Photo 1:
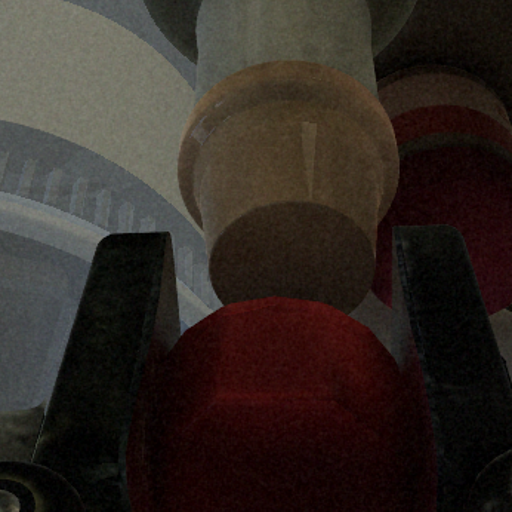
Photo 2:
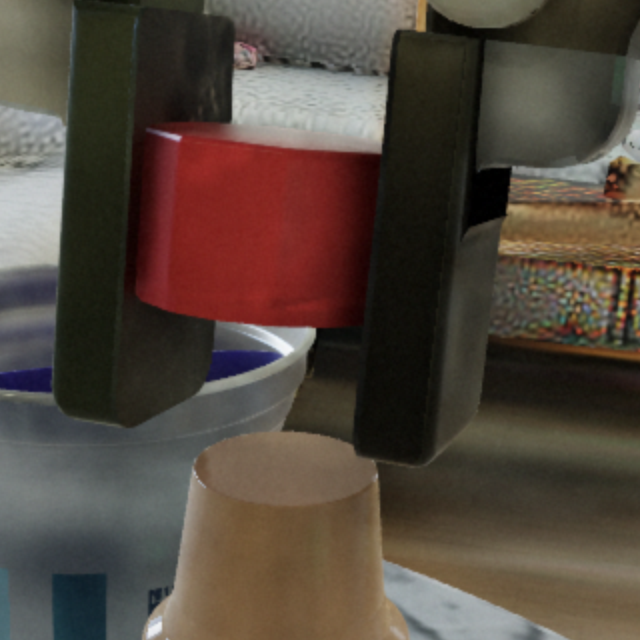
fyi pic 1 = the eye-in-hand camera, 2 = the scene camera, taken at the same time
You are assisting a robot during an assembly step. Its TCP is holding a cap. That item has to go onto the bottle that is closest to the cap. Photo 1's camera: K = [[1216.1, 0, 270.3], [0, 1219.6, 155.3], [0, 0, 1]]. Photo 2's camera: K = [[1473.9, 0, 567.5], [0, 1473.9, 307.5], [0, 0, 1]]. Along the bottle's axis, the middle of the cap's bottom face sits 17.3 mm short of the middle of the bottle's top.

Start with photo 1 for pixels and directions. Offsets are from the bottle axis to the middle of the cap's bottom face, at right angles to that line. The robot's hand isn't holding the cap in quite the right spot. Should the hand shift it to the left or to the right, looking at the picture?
It should shift it to the right.
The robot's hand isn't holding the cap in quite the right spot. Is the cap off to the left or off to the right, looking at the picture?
It's off to the left.
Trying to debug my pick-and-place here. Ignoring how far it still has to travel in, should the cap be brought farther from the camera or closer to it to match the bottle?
Closer
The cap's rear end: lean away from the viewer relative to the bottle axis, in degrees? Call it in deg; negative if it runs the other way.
-8
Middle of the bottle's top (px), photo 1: [292, 270]
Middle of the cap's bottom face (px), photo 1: [279, 405]
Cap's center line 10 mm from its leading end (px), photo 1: [280, 474]
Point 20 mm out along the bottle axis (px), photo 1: [297, 404]
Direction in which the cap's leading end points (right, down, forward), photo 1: [0.00, -0.41, 0.91]
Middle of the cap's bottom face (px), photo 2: [268, 300]
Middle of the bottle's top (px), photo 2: [286, 466]
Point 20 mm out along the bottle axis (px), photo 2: [296, 268]
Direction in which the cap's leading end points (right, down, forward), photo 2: [-0.12, 0.98, 0.17]
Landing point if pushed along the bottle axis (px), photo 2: [260, 473]
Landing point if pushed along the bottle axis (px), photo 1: [277, 289]
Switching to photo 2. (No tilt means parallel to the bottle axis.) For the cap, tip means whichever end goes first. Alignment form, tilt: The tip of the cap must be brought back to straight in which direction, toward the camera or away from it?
The tip must be brought back 8° away from the camera.
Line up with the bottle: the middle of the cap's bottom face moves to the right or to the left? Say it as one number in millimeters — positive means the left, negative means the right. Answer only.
-2.4
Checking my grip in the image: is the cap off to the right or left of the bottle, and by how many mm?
Left, 2.4 mm
